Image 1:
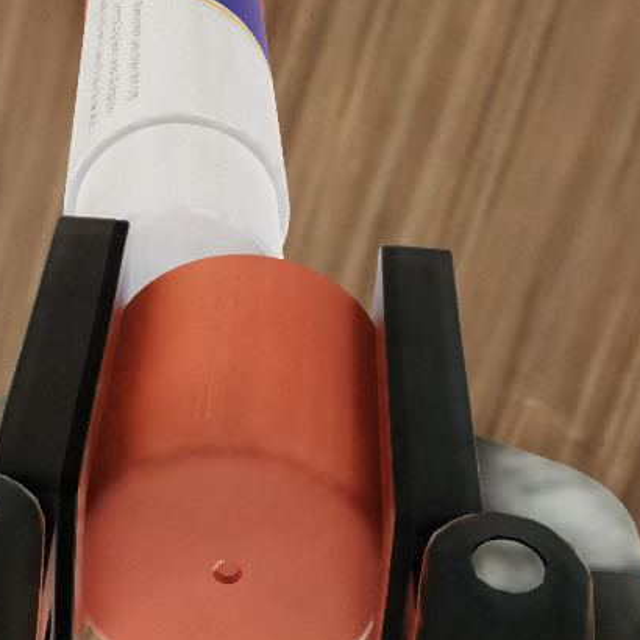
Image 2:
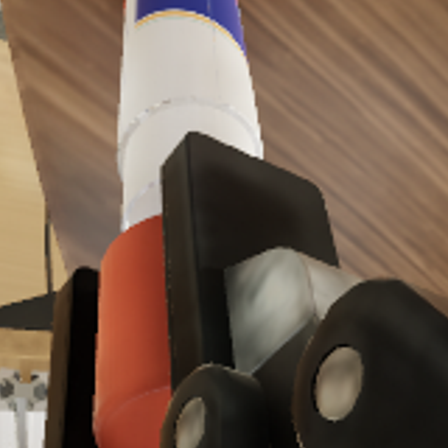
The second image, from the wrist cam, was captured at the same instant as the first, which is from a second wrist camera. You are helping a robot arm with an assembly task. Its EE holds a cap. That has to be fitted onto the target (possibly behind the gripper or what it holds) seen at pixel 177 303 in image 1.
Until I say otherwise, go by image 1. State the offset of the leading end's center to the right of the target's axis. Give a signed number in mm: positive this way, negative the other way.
+6.4
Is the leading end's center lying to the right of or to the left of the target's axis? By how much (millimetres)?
6.4 mm right
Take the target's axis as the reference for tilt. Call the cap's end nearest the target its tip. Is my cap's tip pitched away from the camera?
No.
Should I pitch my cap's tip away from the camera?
Yes.
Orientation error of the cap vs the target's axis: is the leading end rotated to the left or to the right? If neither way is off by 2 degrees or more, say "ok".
Right
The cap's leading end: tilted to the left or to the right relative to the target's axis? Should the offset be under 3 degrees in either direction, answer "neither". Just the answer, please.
Right
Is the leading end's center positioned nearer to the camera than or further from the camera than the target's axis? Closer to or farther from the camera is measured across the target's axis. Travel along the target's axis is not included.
Nearer
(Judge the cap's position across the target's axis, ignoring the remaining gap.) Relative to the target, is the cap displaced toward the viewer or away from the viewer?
Toward the viewer
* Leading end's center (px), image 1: [246, 374]
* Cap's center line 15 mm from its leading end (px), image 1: [235, 482]
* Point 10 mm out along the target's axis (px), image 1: [178, 357]
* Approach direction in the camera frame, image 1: [-0.05, -0.32, 0.95]
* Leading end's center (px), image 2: [196, 274]
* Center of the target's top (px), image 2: [193, 228]
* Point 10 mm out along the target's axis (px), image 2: [195, 270]
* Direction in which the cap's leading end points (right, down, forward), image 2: [0.05, -0.71, 0.70]
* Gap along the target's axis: 19.0 mm
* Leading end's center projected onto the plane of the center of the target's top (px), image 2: [191, 192]
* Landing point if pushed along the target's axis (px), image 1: [238, 270]
